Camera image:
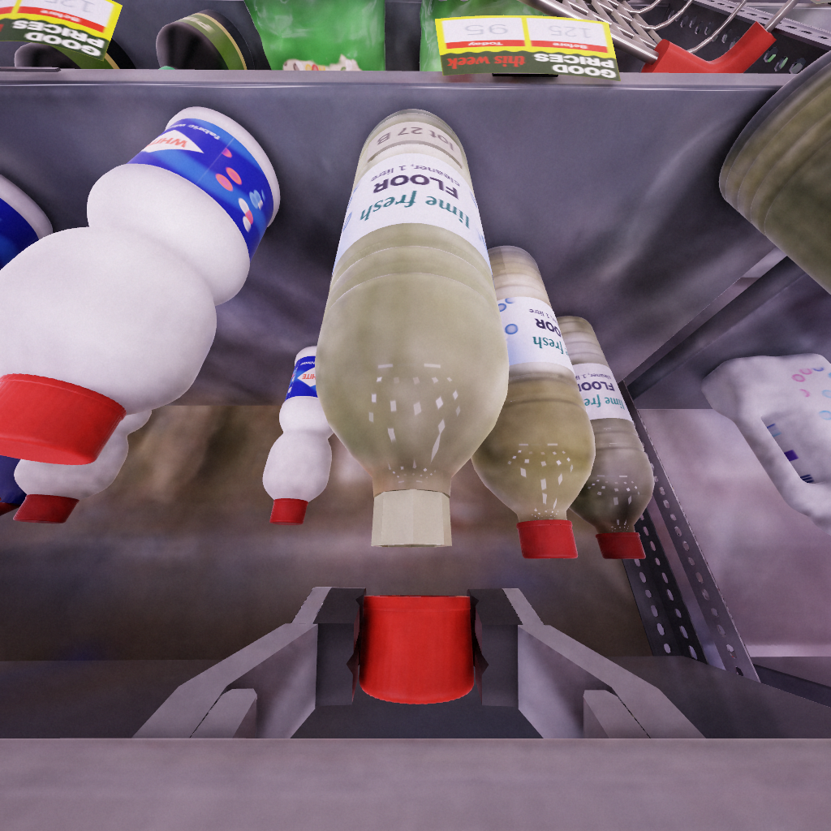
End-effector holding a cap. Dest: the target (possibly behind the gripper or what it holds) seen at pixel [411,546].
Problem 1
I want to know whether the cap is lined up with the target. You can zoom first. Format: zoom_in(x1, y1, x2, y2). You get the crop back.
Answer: zoom_in(280, 500, 520, 740)
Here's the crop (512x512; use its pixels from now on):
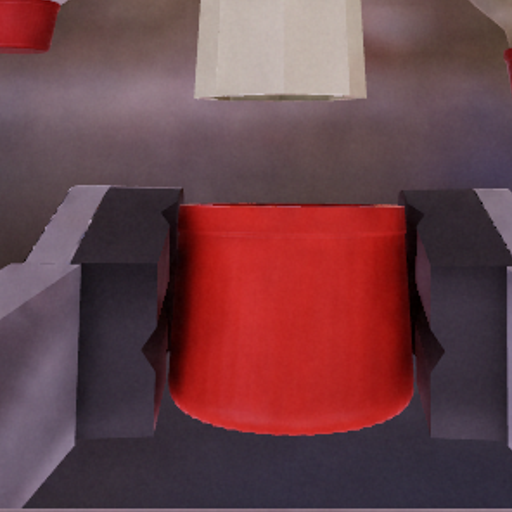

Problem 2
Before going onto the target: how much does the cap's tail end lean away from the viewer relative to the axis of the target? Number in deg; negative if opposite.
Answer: -5

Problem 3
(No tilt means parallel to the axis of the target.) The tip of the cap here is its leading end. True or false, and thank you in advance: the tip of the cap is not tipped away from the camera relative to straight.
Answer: False

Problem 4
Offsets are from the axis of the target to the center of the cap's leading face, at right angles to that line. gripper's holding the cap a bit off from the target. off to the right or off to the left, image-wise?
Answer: to the right

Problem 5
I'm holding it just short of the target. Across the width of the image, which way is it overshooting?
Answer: To the right.

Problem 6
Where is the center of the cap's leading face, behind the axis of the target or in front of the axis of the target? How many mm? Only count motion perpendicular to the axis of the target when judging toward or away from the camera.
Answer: Can't tell exactly from this view: probably between 6 mm in front and 16 mm behind. I'd look again from closer, or from another side.

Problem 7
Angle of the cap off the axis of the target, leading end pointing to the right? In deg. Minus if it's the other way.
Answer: 0

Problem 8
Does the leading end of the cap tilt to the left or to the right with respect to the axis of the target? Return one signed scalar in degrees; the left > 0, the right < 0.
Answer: 0
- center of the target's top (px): [279, 98]
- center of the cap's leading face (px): [291, 204]
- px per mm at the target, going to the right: 6.7
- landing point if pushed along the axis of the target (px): [291, 98]
